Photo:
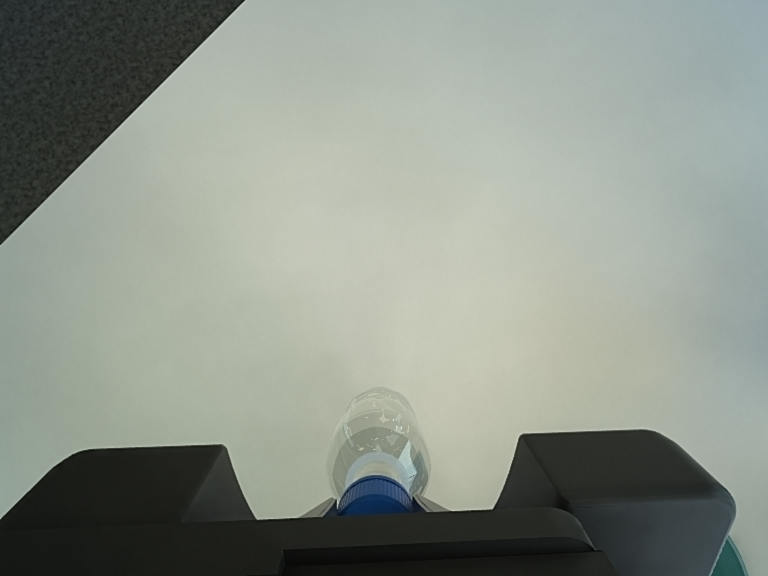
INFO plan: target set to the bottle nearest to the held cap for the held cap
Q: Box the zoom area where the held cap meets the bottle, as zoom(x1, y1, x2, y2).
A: zoom(300, 416, 460, 576)
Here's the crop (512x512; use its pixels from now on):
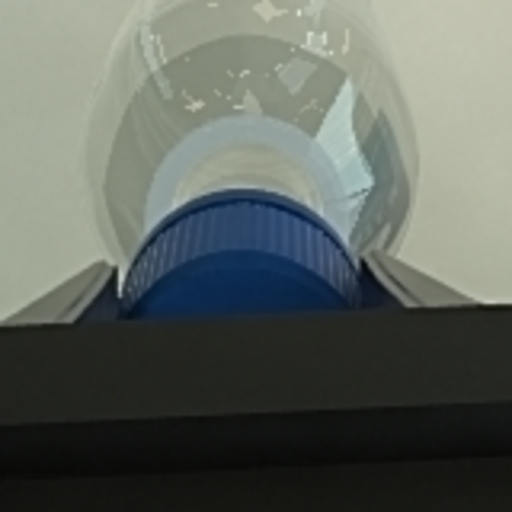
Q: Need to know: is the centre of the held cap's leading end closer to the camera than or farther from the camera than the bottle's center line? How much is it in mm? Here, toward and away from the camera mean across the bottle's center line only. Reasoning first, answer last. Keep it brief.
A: Leading end at (242, 312), bottle at (245, 259)
Gap along the axis ≈ 28.0 mm
Pushed straight on, it lands at (246, 214)
Its miss has a component of 44.9 px closer to the camera
Scale that way ≈ 7.21 px/mm
Offset = 44.9 / 7.21 = 6.2 mm
Final answer: closer, 6.2 mm
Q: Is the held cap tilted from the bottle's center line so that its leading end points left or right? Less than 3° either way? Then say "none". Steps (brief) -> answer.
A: Leading end at (242, 312)
10 mm back along its center line: (241, 363)
If it were straight, that would be at (241, 356)
The difference has a component of 0.3 px right
At about 8.79 px/mm, that's 0.3 / 8.79 = 0.0 mm
Its back end leans asin(0.0 / 10) = 0° that way
Final answer: none
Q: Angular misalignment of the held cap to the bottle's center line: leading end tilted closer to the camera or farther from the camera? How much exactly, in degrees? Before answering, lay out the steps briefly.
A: If it were straight, the held cap would be seen about 26° from end-on
It's seen about 30° from end-on
Its back end leans 30 - 26 = 4° farther from the camera, so its leading end points closer to the camera
Final answer: closer, 4°
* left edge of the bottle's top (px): (163, 256)
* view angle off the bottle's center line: 24°
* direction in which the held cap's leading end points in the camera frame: [-0.01, 0.03, 1.00]
